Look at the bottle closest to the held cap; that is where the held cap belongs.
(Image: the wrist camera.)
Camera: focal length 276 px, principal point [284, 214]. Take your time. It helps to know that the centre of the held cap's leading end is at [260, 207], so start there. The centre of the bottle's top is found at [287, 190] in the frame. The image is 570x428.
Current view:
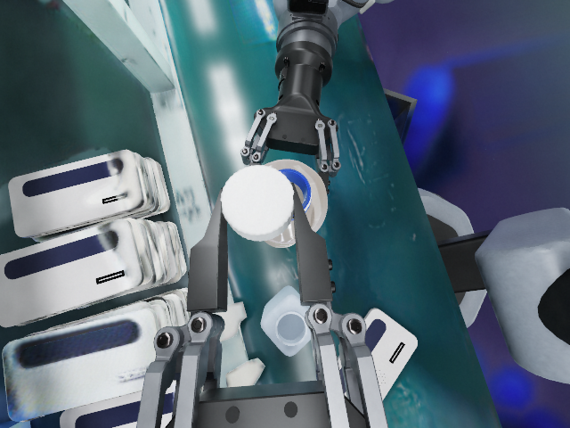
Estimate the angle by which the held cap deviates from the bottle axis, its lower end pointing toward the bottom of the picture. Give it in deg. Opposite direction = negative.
8

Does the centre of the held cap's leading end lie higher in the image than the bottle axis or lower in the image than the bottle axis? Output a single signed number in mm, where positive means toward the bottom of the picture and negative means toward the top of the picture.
16.0

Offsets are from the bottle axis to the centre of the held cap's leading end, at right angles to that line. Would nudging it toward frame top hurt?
No

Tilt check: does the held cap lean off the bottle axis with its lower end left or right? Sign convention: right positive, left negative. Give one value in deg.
2

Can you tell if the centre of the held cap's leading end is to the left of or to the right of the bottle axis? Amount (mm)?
Left, 15.9 mm

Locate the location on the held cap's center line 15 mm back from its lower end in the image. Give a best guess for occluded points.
[257, 198]

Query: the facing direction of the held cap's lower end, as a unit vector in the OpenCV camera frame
[0.00, 0.28, 0.96]

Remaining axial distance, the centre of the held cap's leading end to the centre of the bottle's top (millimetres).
Unclear from nearly end-on: about 14 to 33 mm. A look from the side would help.

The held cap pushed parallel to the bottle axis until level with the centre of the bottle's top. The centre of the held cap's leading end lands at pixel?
[262, 215]
